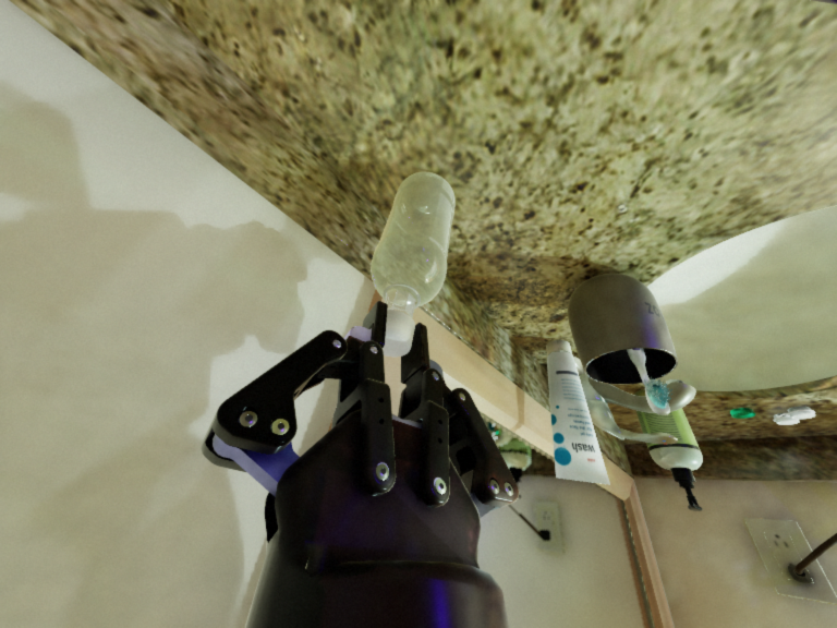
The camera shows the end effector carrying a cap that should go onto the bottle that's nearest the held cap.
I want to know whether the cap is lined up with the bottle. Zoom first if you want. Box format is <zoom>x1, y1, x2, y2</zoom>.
<zoom>320, 270, 430, 380</zoom>
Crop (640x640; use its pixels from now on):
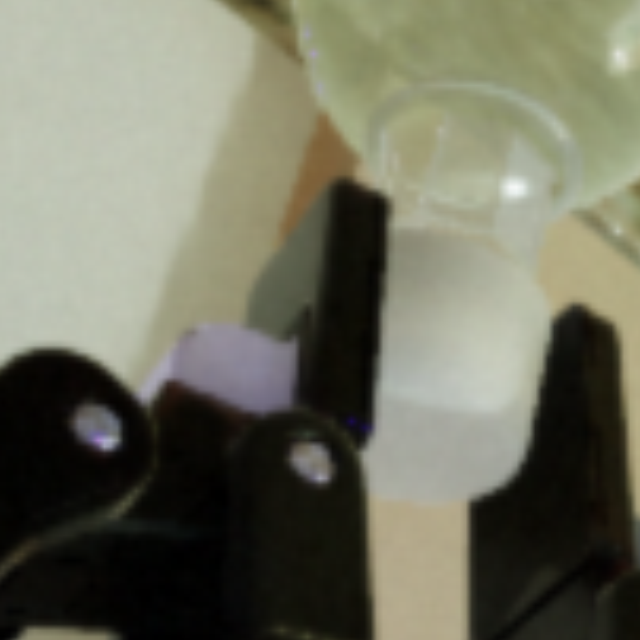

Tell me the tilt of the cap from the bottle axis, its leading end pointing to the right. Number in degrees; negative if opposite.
-1

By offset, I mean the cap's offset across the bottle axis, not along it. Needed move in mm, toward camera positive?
-3.3 mm

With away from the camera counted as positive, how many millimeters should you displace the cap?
3.3 mm

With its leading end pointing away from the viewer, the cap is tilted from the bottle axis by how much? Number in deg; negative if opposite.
1

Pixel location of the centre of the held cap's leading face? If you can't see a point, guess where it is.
(431, 305)

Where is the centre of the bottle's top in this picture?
(445, 271)

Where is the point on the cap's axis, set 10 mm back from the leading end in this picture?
(415, 376)

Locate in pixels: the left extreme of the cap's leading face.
(312, 277)

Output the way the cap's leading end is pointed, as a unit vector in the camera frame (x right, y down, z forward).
[0.13, -0.77, 0.62]

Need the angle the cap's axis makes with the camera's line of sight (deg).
54

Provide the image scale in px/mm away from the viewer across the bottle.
4.9

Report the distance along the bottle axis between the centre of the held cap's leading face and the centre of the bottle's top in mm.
7.6 mm

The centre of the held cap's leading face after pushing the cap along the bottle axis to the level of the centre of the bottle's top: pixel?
(444, 254)
